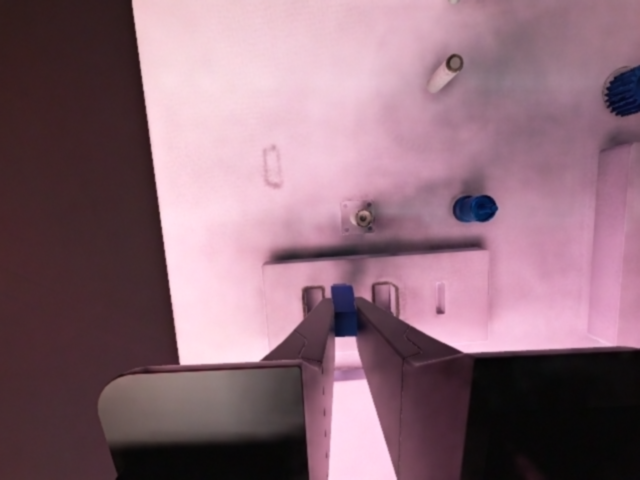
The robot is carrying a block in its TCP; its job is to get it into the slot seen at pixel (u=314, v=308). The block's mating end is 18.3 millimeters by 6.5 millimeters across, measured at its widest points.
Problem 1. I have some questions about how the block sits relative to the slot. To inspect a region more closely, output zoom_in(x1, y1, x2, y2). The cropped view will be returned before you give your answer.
zoom_in(280, 230, 390, 340)
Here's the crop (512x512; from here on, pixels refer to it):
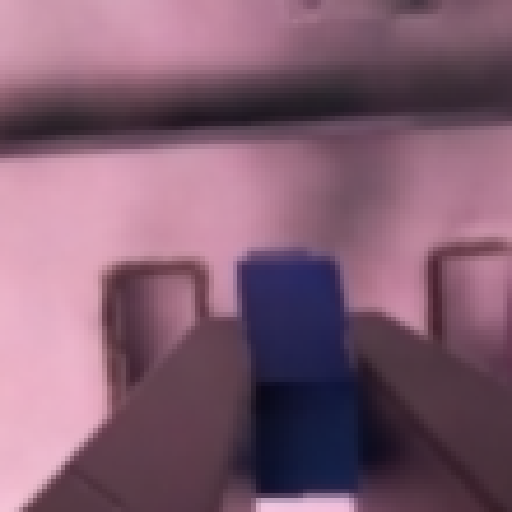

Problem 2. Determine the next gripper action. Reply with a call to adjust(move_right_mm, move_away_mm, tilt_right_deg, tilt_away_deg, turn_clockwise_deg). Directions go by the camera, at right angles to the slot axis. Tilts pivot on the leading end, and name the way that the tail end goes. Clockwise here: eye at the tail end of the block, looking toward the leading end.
adjust(-13.0, 3.7, 1, 3, -2)
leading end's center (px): [279, 336]
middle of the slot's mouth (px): [160, 364]
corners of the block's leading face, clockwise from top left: [245, 250], [308, 248], [312, 421], [249, 423]
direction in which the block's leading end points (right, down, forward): [0.00, -0.07, 1.00]
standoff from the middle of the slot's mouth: 7.4 mm
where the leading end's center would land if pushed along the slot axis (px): [271, 312]
